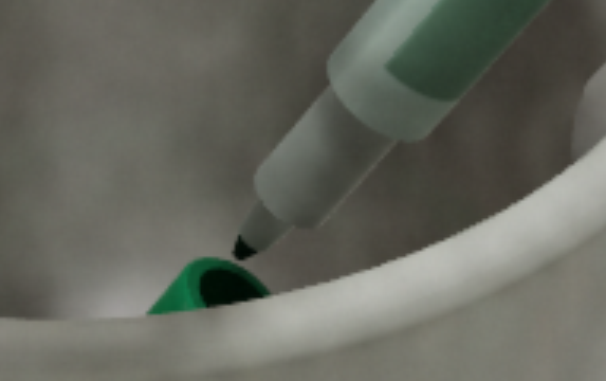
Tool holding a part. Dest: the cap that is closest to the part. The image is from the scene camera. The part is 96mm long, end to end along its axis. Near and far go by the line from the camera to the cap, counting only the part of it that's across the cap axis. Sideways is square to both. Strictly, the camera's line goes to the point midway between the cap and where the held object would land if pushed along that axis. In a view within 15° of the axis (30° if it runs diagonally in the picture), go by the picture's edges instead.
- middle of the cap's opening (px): (234, 301)
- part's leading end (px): (236, 258)
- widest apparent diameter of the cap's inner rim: 85 px
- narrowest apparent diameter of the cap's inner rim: 50 px
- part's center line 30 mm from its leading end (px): (444, 20)
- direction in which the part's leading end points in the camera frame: [-0.45, 0.62, 0.64]
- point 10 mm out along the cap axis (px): (299, 227)
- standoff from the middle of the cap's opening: 2 mm
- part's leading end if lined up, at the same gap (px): (247, 286)
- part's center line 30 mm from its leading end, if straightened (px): (445, 15)
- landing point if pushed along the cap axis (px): (223, 272)

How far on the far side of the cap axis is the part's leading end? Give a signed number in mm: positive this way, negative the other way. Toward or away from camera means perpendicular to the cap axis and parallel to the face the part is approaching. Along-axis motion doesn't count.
+2

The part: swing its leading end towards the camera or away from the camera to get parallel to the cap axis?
towards

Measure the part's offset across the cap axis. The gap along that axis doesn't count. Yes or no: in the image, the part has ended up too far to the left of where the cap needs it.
Yes

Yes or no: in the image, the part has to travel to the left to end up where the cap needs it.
No
